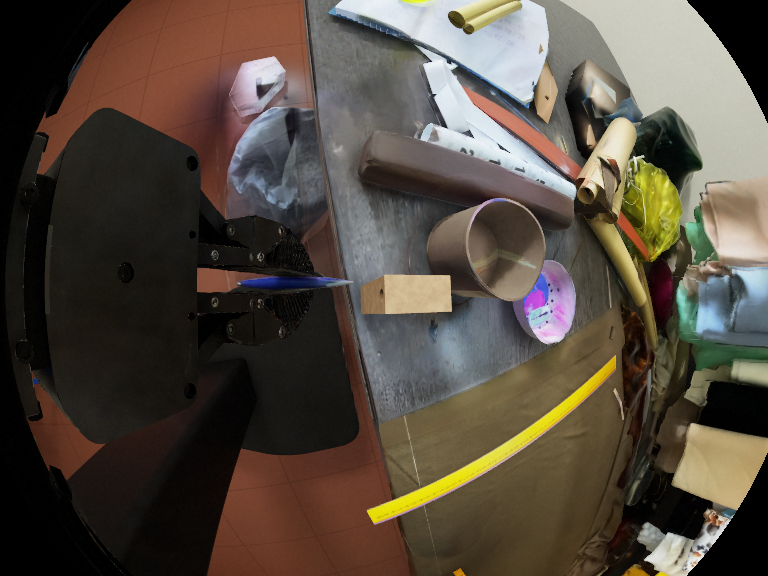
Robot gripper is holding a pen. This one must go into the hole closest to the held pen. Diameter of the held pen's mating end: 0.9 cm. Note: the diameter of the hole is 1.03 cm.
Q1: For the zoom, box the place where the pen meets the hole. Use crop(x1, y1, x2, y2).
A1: crop(300, 220, 420, 340)
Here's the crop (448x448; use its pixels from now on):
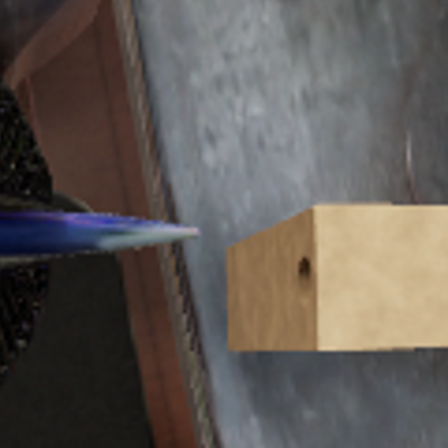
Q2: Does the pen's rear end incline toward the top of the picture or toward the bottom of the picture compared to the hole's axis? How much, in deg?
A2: down, 0.2°
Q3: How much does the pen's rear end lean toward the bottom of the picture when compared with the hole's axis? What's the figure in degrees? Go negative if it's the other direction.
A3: +0.2
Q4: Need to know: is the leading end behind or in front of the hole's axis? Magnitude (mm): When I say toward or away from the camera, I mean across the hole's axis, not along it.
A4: Unclear from this view: probably between 6.0 mm in front and 6.0 mm behind. I'd look again from closer, or from another side.
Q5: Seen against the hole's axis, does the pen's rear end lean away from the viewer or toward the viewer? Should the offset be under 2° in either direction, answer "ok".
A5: away
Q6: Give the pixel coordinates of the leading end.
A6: (200, 232)
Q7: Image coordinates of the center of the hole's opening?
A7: (304, 281)
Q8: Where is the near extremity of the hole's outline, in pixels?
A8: (312, 282)
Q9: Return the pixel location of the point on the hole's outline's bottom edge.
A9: (305, 307)
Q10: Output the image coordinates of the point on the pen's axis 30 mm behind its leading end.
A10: (44, 233)
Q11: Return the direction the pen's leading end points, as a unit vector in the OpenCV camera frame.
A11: [0.98, -0.01, 0.19]
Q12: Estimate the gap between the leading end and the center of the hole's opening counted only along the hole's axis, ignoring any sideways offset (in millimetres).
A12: 21.3 mm
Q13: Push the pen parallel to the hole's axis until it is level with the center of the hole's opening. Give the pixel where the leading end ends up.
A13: (307, 232)
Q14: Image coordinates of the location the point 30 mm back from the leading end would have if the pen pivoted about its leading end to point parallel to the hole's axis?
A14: (44, 232)
